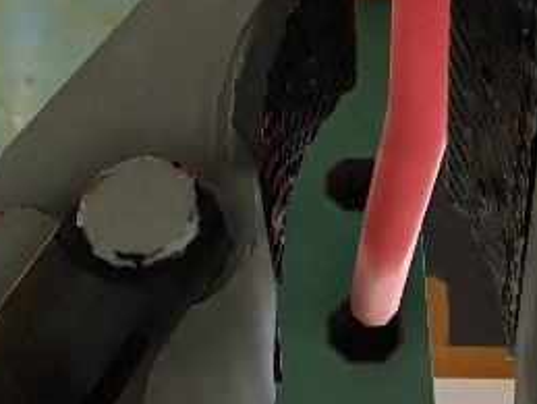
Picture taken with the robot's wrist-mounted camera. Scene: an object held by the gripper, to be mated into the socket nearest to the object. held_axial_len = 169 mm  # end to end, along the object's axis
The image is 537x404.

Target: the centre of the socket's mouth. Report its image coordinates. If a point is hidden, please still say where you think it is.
(364, 329)
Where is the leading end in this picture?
(373, 302)
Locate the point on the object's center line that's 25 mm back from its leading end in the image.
(375, 253)
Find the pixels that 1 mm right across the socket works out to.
5.3
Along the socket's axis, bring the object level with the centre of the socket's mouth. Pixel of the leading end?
(373, 329)
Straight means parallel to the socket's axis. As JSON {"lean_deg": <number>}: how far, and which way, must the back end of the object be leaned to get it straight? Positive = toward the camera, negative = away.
{"lean_deg": -16.1}
